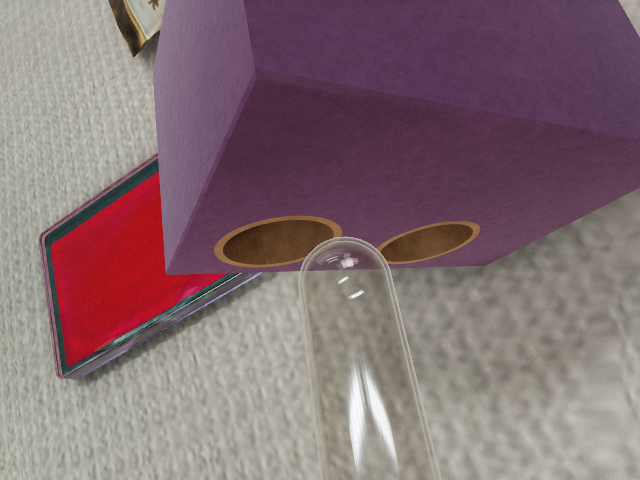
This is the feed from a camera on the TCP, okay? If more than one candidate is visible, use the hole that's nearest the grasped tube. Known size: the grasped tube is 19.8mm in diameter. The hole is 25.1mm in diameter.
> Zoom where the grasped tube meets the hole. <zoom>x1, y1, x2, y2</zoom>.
<zoom>140, 130, 490, 480</zoom>
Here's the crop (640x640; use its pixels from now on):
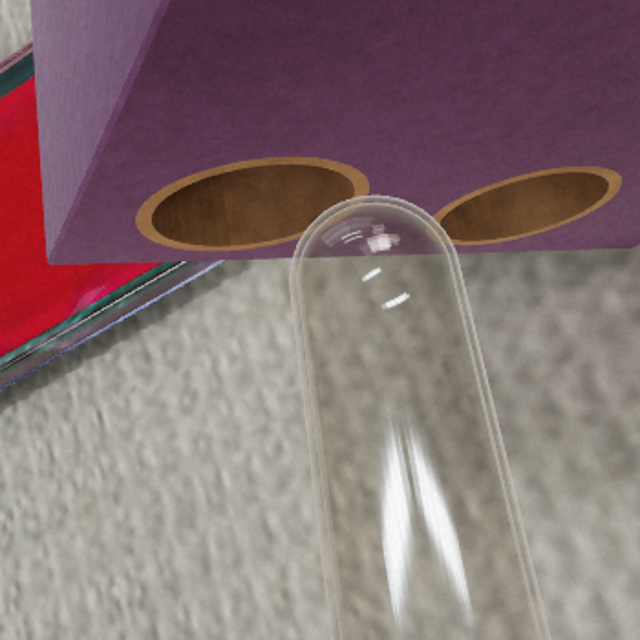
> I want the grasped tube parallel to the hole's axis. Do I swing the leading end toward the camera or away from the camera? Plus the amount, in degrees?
toward, 11°
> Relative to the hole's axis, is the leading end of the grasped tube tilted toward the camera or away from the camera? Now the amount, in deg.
away, 11°
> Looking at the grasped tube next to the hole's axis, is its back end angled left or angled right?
left
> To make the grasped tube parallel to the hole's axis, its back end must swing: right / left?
right
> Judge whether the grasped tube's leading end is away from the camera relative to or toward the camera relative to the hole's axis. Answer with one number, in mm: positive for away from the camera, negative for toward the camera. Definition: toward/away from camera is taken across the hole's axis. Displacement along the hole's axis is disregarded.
-0.2
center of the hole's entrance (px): (254, 209)
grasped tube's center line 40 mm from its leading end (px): (424, 555)
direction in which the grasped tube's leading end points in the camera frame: [-0.13, -0.83, 0.54]
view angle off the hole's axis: 68°
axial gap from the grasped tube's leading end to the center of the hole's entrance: 2.7 mm
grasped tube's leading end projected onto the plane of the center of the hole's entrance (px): (357, 189)
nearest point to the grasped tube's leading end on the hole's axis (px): (258, 229)
